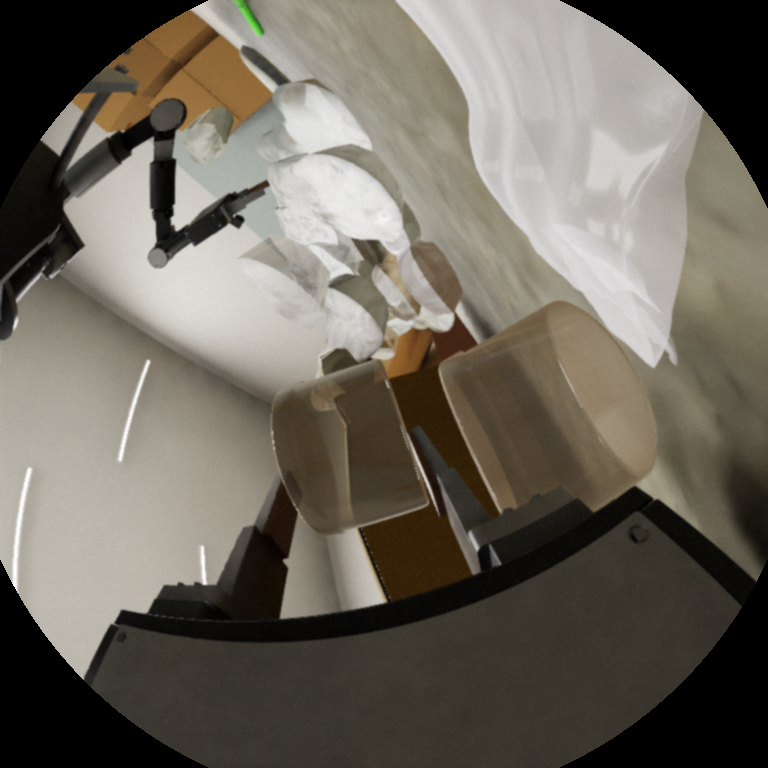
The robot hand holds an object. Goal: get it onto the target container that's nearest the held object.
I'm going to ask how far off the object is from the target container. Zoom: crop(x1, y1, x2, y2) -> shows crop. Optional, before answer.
crop(240, 318, 690, 768)
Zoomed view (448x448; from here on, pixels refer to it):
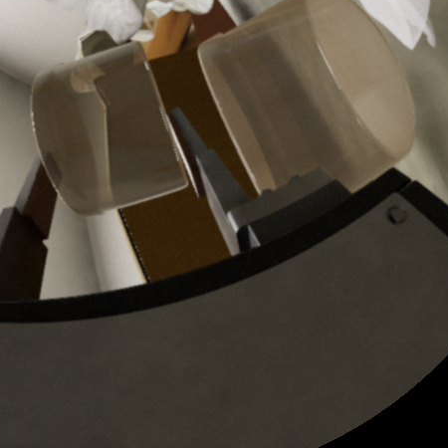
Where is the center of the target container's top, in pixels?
(246, 135)
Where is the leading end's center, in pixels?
(164, 112)
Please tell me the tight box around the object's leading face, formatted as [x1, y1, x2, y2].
[140, 39, 189, 185]
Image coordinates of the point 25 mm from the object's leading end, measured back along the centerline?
(124, 126)
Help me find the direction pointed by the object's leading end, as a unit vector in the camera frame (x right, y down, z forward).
[0.95, -0.32, -0.01]
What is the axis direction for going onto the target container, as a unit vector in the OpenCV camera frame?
[0.82, -0.49, -0.30]
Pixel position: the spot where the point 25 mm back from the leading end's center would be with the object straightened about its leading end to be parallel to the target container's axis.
(130, 130)
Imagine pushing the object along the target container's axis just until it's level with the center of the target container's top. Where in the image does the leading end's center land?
(223, 81)
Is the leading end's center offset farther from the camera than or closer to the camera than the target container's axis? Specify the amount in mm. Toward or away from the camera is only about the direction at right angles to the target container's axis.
Can't tell exactly from this view: somewhere between 23 mm farther and 37 mm farther. A closer look or another angle would help.
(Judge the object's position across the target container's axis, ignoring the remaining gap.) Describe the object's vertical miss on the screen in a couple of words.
Too far up
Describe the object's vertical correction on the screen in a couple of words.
Move it down
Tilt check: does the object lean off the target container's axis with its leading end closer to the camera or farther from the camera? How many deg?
19.5° farther
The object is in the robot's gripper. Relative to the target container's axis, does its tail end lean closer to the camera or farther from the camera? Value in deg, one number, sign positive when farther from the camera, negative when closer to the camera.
-19.5
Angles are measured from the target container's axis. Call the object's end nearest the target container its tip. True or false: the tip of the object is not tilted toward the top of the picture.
True
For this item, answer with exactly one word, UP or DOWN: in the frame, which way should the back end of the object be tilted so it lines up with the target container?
DOWN
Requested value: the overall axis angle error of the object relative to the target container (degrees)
20.7
